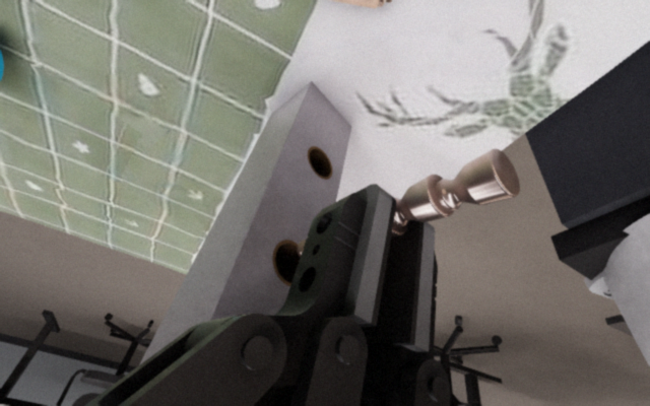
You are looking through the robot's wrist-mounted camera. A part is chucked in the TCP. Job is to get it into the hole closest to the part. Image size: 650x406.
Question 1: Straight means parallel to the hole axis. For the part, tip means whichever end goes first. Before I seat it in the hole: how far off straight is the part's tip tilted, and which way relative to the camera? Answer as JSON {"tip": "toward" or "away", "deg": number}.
{"tip": "away", "deg": 12}
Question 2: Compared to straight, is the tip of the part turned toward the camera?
No
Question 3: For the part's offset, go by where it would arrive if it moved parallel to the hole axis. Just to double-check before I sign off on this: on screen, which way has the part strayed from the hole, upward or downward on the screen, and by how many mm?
Upward, 2.6 mm
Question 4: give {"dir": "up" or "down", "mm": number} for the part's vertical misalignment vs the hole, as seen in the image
{"dir": "up", "mm": 2.6}
